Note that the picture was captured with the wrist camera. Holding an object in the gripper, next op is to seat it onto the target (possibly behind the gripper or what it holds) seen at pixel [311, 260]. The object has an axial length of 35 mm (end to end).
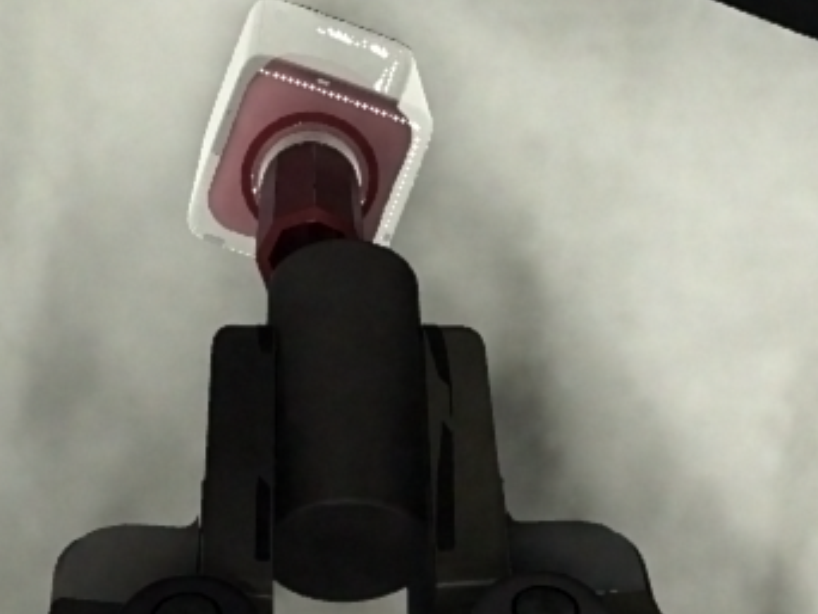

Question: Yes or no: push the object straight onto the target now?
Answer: No. Swing the object's tail end 26 deg toward the viewer, pivoting on its leading end. Move the object 3 mm to the left and 2 mm toward the viewer. Then push it straight on.
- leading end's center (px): x=343, y=289
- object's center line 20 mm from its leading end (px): x=345, y=433
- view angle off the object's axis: 47 deg
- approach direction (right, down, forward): [-0.08, -0.23, 0.97]
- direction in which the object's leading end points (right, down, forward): [-0.06, -0.64, 0.77]
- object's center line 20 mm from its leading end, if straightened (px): x=347, y=361
